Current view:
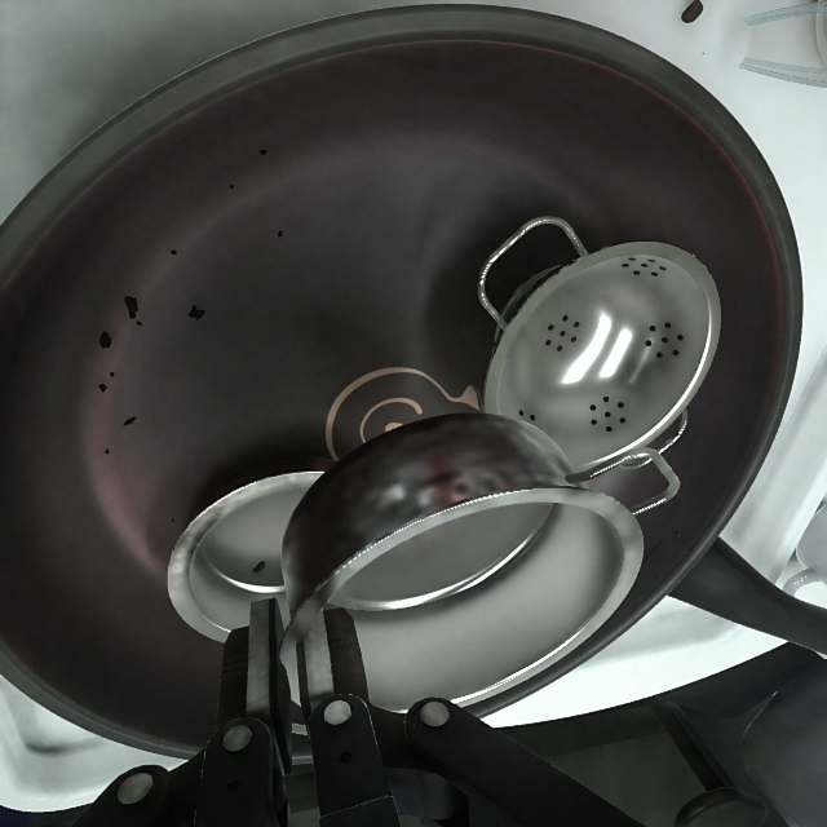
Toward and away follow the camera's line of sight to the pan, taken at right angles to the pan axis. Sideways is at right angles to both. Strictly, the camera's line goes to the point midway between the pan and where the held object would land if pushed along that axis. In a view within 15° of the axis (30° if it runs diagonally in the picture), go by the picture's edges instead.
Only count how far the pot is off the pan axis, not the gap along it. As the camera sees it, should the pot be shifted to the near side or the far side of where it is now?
the far side
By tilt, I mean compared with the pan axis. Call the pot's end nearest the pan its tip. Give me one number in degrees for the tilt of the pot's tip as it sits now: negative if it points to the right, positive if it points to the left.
-3°
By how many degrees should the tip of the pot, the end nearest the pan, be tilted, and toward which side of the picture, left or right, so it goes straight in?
3° to the left
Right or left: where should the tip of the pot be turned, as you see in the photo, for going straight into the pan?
left
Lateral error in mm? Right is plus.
-4.1 mm
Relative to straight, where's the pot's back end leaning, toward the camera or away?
It's leaning away from the camera.
